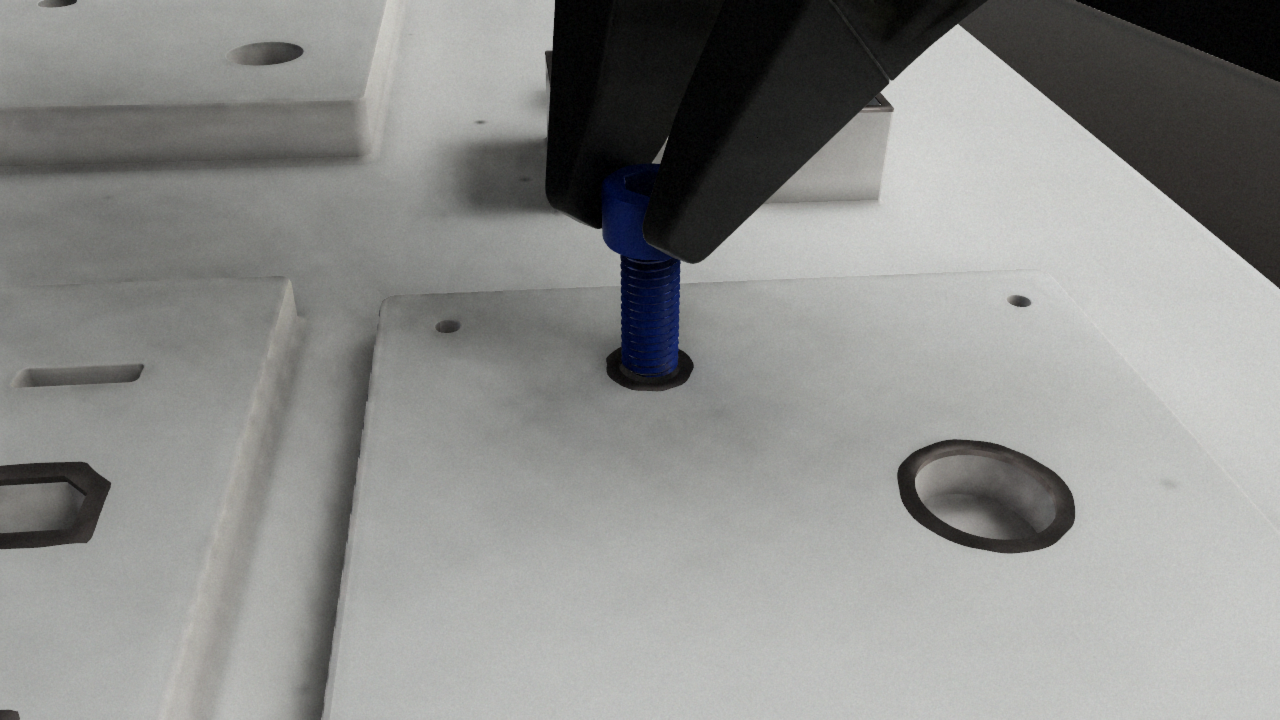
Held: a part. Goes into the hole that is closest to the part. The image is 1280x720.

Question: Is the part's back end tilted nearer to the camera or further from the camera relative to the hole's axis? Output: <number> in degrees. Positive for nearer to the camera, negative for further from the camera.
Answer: 1
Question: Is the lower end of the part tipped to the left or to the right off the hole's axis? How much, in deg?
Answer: 1° right
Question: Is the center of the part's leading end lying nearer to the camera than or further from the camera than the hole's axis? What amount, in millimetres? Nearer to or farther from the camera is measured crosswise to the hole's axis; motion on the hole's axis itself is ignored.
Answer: 0 mm
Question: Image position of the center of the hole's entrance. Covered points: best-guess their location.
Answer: x=649, y=365
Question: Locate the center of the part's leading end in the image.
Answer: x=649, y=362
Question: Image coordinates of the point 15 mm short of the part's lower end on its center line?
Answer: x=650, y=271
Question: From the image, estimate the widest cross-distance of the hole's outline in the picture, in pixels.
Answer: 61
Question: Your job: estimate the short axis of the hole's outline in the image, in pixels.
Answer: 34
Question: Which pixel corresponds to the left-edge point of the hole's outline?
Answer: x=618, y=364
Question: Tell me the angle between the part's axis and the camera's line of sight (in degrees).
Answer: 55
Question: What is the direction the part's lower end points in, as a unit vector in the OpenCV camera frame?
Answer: [0.00, 0.82, 0.57]
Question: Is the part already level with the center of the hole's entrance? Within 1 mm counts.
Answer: yes
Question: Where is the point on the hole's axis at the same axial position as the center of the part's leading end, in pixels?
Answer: x=649, y=363
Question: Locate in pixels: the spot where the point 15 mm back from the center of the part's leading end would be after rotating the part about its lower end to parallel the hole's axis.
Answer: x=652, y=270
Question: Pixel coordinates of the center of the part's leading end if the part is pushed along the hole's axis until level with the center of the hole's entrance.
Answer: x=649, y=364
